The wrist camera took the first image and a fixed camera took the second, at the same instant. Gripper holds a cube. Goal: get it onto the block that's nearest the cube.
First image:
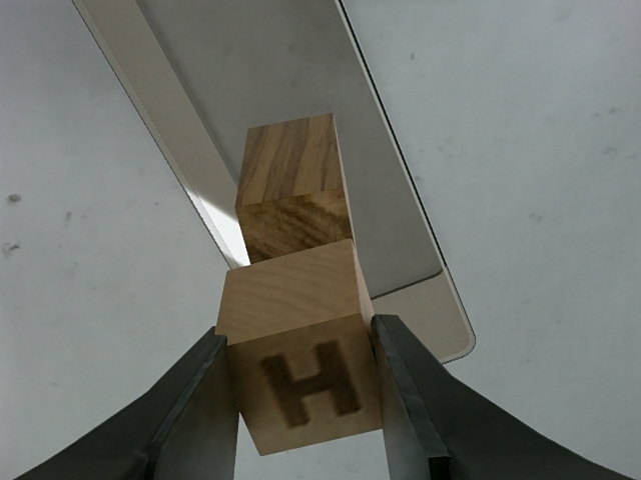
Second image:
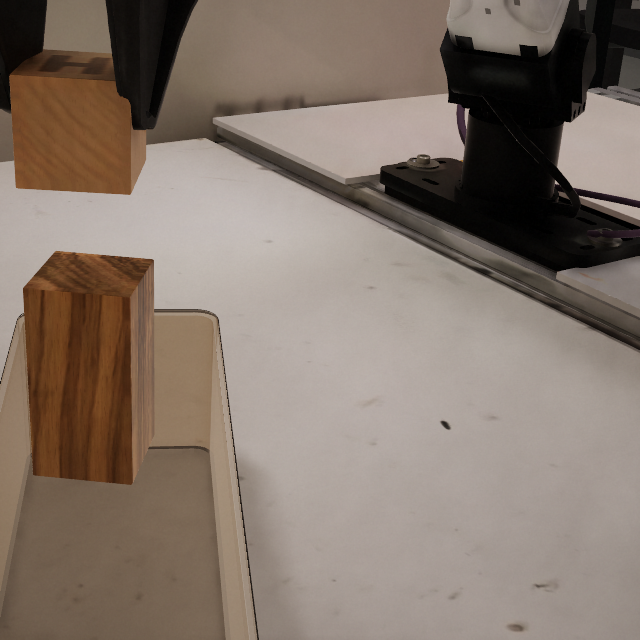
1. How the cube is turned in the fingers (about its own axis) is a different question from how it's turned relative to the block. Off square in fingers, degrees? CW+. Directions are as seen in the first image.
-13.1°

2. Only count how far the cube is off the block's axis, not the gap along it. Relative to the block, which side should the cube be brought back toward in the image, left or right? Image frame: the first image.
Left

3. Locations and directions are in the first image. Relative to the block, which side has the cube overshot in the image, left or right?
Right

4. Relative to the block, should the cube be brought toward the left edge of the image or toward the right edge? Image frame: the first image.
It should be brought toward the left edge.

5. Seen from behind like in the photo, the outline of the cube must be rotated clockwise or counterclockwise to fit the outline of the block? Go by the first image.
clockwise

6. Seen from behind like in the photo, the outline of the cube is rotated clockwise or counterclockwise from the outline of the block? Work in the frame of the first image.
counterclockwise

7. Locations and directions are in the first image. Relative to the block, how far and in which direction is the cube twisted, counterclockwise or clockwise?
It's twisted 5.5° counterclockwise.
